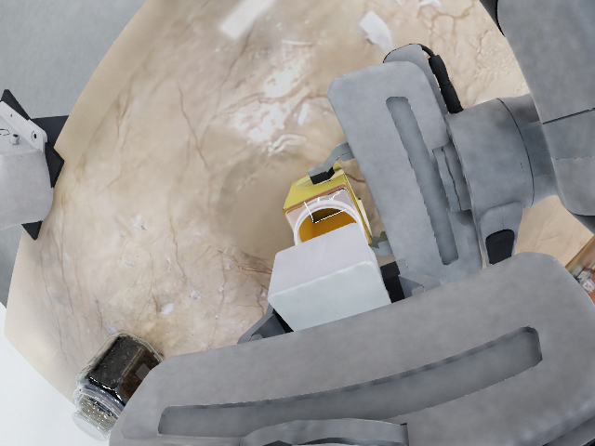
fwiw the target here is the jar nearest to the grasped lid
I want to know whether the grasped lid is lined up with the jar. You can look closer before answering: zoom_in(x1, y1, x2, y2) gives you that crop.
zoom_in(210, 150, 420, 360)
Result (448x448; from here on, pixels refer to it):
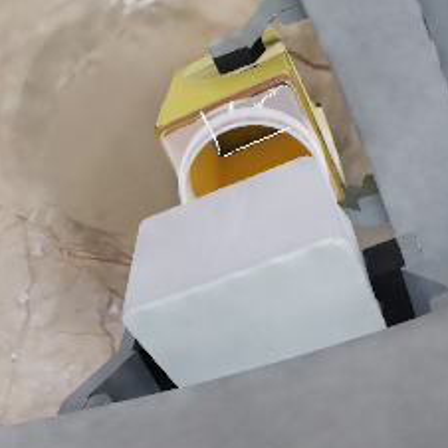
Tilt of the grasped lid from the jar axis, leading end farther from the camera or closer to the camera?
Closer
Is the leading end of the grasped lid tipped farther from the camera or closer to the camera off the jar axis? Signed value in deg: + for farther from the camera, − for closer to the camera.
-14.9
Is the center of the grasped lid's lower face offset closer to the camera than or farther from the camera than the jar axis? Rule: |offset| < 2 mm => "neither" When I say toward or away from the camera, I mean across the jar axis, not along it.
Farther
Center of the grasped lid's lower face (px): [259, 253]
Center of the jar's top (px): [254, 192]
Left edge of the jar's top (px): [180, 199]
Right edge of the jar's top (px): [327, 184]
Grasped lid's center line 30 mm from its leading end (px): [270, 335]
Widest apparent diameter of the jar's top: 146 px
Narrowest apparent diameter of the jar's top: 135 px
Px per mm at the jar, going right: 3.1
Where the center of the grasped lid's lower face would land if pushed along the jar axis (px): [254, 205]
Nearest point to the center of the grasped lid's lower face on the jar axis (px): [259, 239]
